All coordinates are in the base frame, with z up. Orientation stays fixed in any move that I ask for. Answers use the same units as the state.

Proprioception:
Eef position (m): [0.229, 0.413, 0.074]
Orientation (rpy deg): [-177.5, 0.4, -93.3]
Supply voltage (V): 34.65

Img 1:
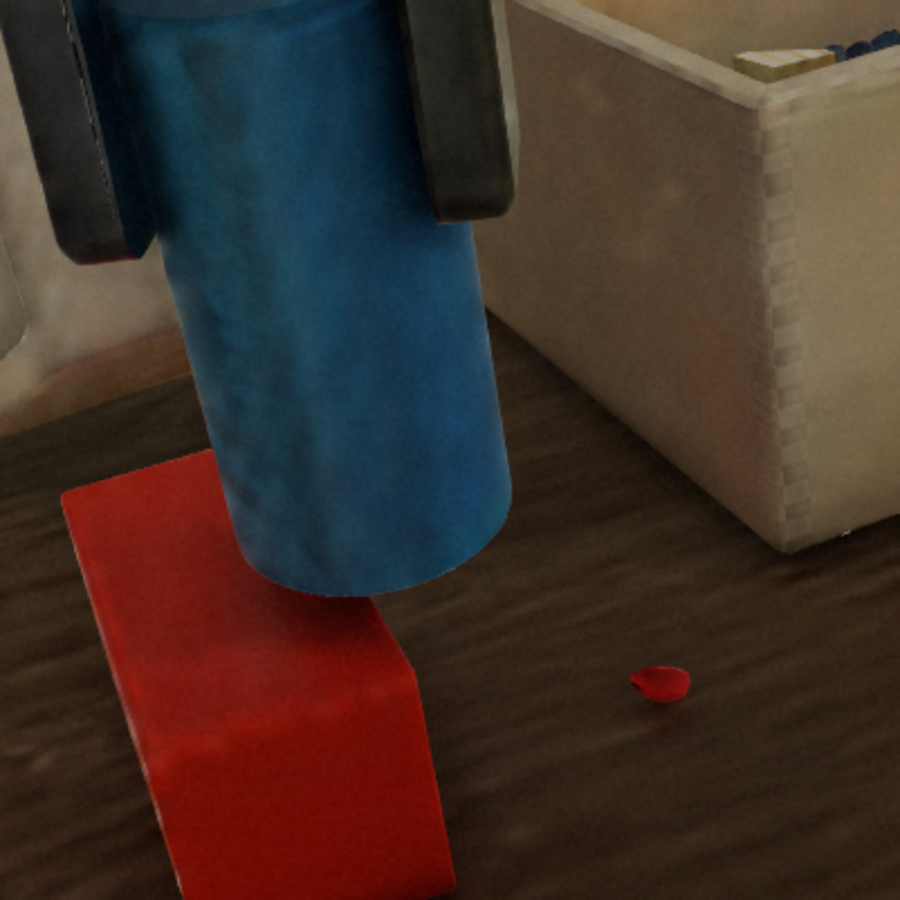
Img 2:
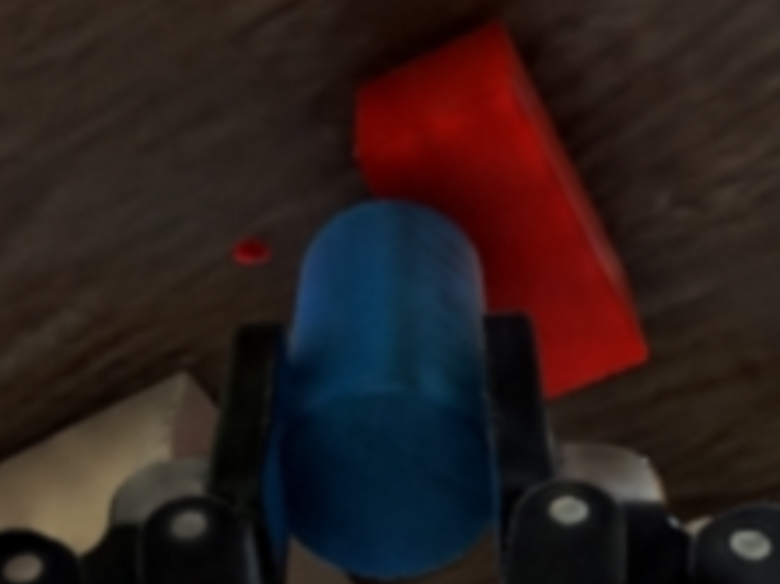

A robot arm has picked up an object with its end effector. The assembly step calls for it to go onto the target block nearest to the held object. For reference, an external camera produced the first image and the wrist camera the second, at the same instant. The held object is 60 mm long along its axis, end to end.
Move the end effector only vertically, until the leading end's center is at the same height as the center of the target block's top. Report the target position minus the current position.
[0.000, 0.000, -0.006]
